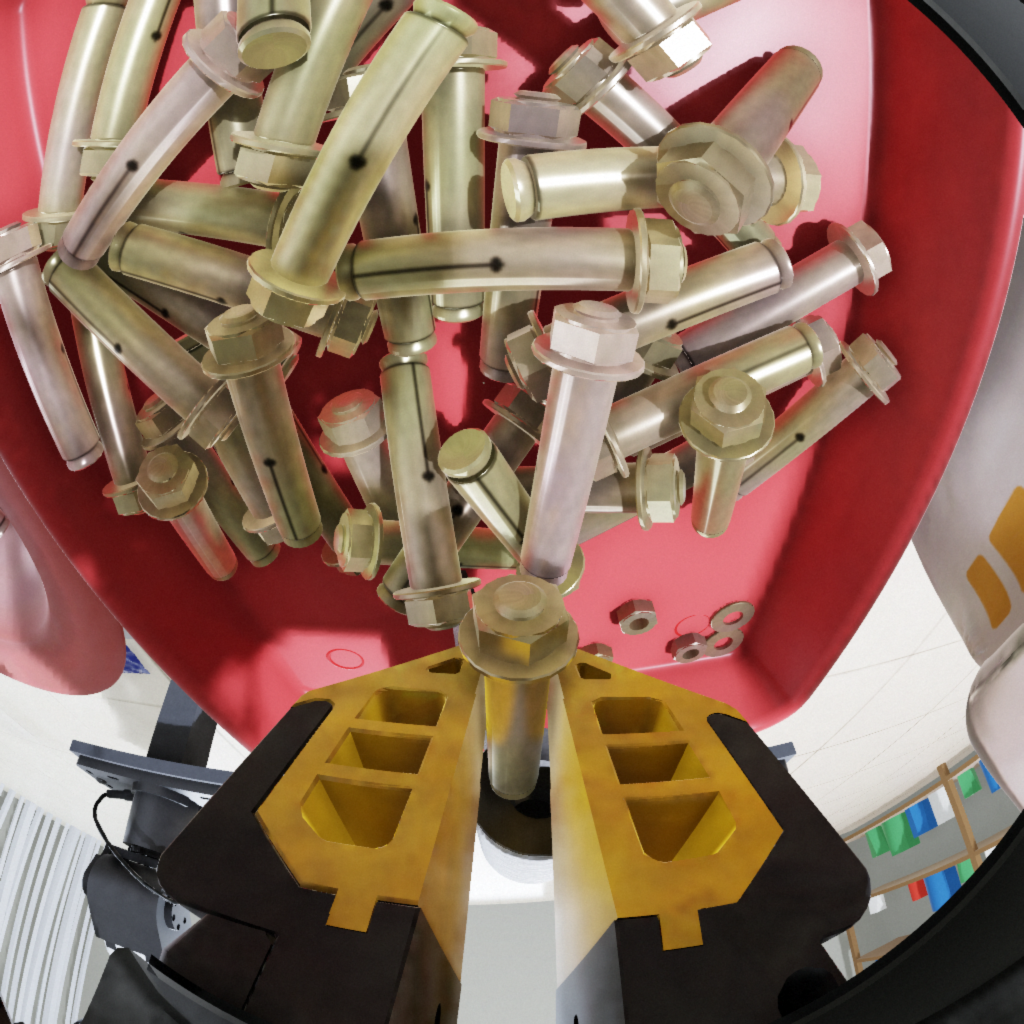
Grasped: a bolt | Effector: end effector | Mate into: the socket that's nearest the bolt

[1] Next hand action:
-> Tilt the bolt's rear end 8° towards the camera, pivoting on its leading end. Shift the bolt 6.3 mm right. Then slide it straight in.
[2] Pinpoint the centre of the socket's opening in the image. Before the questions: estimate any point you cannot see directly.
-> (539, 788)
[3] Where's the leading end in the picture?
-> (513, 780)
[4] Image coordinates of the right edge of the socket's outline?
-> (572, 790)
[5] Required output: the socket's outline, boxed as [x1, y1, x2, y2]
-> [507, 759, 571, 818]
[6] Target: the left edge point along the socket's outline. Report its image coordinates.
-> (507, 786)
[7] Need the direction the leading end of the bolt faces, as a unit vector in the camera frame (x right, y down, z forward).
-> [-0.01, 0.84, 0.55]
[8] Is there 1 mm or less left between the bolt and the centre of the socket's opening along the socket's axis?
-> yes
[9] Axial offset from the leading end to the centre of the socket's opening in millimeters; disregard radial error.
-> 0.7 mm
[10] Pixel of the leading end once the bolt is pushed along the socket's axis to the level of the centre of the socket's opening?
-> (513, 781)
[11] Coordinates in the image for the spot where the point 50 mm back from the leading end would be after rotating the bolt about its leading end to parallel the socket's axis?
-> (514, 675)
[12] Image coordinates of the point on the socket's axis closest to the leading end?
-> (539, 787)
